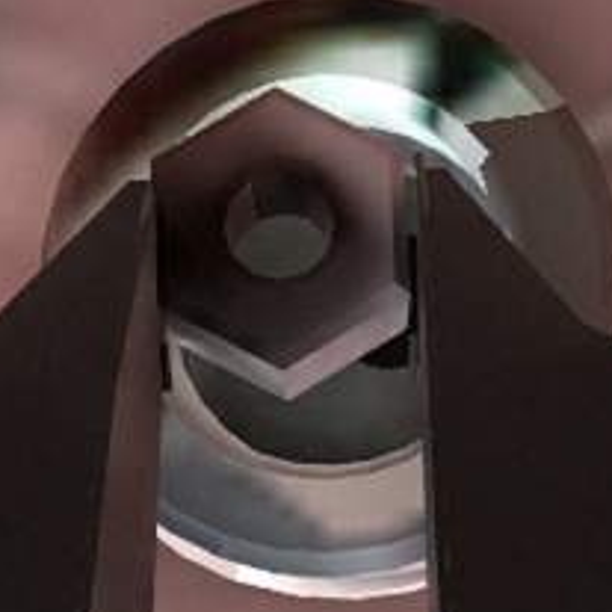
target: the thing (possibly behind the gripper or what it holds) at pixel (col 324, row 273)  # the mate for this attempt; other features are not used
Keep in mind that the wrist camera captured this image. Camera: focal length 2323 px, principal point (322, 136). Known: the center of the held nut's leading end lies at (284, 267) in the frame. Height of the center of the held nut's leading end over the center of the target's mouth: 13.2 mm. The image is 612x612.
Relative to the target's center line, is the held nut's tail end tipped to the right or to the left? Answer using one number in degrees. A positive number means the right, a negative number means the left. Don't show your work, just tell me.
+7
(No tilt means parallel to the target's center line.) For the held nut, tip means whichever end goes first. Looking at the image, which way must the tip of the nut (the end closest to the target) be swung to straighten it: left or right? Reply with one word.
right
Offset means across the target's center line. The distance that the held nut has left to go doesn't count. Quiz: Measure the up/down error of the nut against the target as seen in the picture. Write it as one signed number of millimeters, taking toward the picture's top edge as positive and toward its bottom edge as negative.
-2 mm
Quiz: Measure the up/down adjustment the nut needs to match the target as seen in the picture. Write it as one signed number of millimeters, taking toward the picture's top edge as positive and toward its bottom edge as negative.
+2 mm
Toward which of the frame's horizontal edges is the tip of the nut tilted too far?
Toward the bottom edge
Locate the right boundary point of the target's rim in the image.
(525, 268)
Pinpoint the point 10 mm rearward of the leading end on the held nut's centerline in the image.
(278, 221)
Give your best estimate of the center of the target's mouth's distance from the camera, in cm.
14.8 cm
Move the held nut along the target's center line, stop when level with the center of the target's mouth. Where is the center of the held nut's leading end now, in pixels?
(317, 300)
